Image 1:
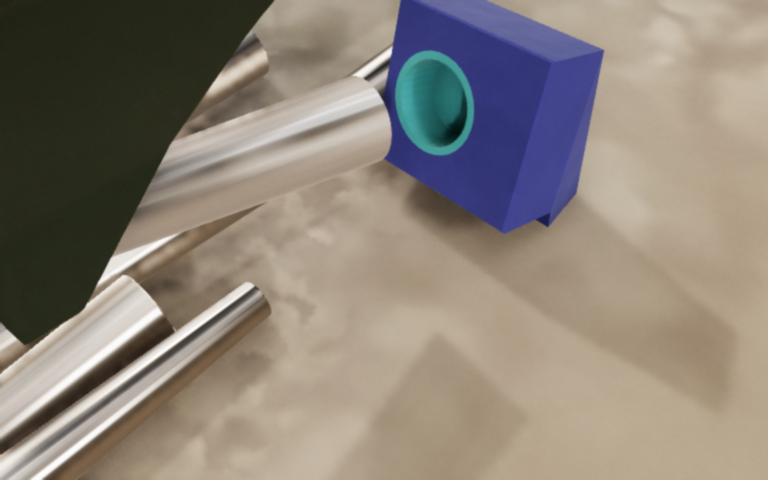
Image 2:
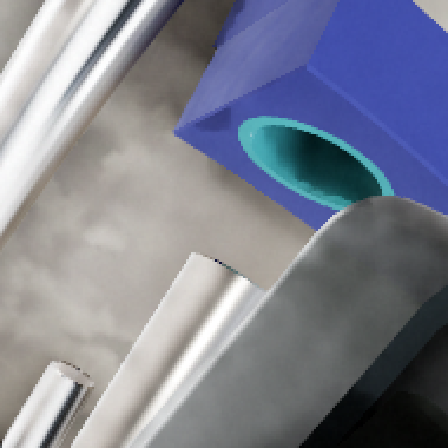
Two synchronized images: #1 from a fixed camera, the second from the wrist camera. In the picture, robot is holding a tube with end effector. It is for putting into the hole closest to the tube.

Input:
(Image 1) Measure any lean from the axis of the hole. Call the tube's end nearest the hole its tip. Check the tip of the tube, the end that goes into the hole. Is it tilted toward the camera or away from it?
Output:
Toward the camera
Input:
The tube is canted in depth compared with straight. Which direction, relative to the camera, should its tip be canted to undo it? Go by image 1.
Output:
Away from the camera
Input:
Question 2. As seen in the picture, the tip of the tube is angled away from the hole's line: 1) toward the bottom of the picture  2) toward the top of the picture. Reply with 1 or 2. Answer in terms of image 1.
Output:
2
